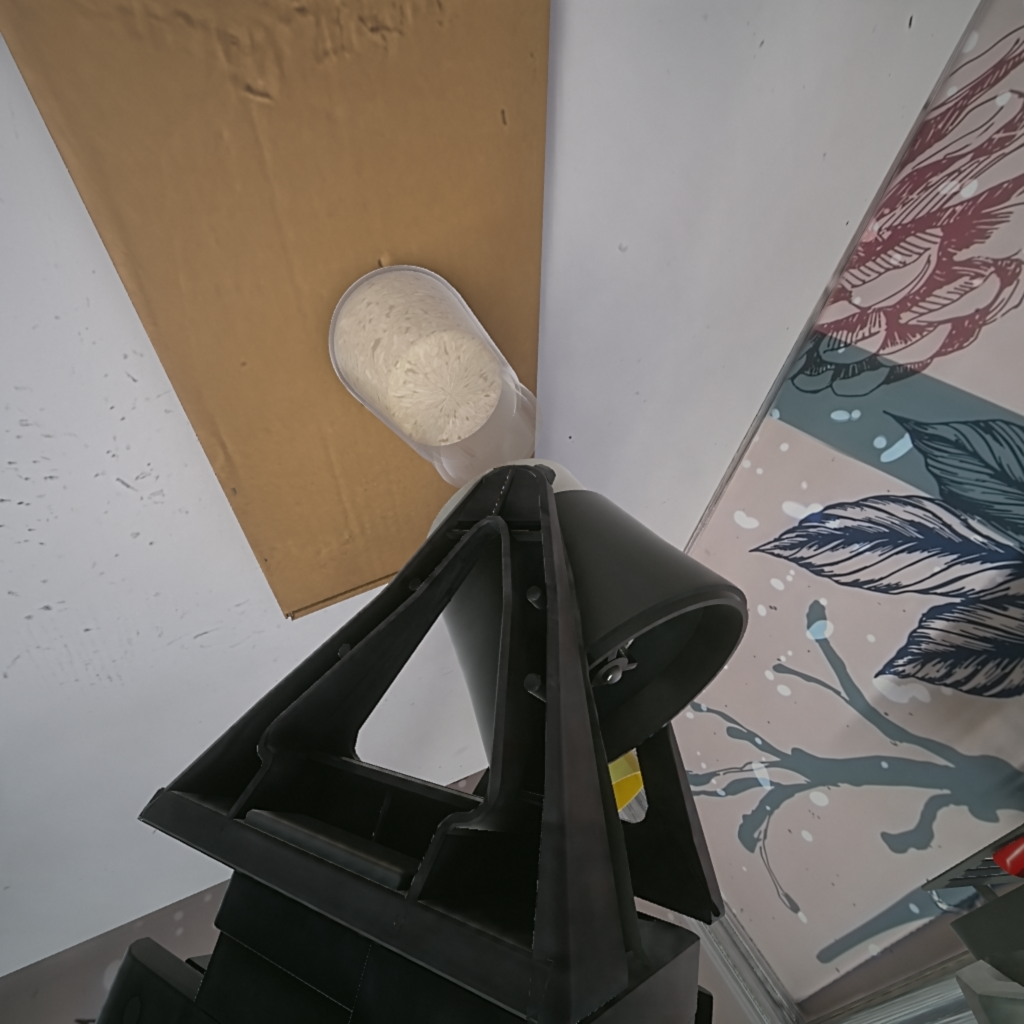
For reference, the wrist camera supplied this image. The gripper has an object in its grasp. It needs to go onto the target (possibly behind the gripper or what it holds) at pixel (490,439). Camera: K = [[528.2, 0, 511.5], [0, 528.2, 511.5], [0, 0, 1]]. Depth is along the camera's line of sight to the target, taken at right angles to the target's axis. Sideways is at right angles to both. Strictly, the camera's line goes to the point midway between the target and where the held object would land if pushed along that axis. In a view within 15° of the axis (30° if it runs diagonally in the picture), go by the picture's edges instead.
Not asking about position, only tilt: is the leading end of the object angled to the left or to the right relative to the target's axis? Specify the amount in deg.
right, 0.7°

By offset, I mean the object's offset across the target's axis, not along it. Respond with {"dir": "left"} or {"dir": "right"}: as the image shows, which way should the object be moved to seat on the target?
{"dir": "right"}

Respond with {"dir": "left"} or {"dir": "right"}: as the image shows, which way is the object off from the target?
{"dir": "left"}
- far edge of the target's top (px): (516, 473)
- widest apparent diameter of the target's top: 123 px
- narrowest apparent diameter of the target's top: 91 px
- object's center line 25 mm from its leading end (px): (553, 596)
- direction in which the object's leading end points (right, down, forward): [-0.48, -0.61, 0.64]
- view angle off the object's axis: 51.6°
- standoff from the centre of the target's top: 39 mm
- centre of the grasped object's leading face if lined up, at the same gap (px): (553, 509)
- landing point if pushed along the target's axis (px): (447, 455)
